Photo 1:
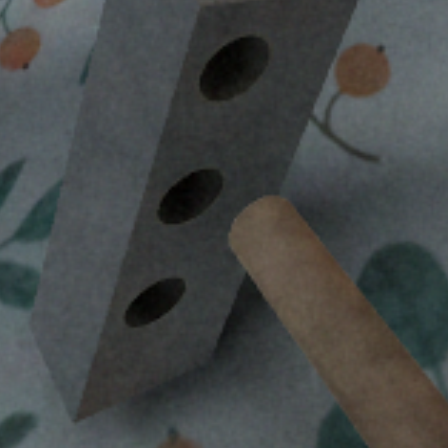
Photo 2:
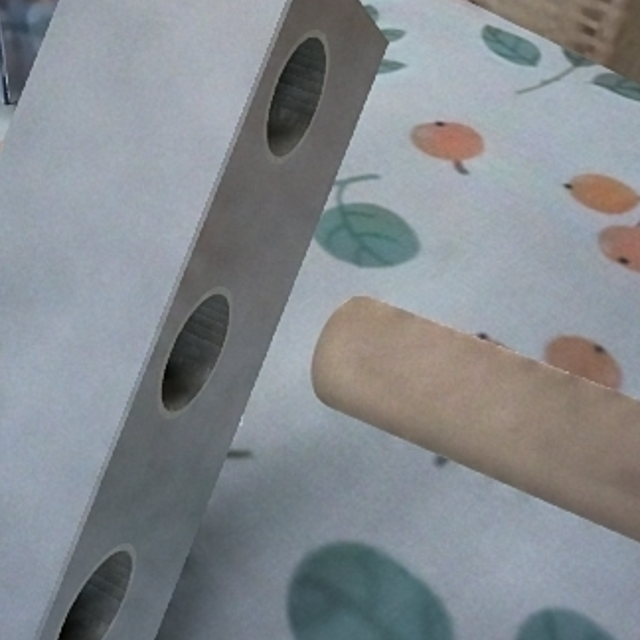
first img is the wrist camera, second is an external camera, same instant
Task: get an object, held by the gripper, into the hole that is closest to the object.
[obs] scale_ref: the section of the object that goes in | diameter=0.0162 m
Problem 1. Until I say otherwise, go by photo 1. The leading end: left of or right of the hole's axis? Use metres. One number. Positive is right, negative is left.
+0.0089
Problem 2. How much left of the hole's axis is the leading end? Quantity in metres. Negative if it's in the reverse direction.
-0.0089
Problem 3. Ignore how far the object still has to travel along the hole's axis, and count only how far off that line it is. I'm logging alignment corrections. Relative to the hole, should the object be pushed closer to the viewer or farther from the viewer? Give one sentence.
It should be pushed farther from the viewer.
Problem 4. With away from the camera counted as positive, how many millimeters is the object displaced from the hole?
-3.4 mm
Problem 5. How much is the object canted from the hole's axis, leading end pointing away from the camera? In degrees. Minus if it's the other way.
+1.3
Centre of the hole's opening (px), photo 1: (191, 196)
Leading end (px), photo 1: (251, 212)
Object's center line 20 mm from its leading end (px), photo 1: (303, 282)
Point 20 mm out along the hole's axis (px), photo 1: (236, 262)
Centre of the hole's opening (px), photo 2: (196, 352)
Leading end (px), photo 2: (321, 340)
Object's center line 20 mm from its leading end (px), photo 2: (457, 395)
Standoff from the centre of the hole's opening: 0.0147 m
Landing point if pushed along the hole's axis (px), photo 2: (231, 300)
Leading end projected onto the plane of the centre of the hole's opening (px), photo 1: (217, 167)
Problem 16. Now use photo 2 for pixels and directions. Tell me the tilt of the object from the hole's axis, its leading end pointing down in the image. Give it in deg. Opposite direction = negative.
+1.1
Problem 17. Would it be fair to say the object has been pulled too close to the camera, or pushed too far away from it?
pushed
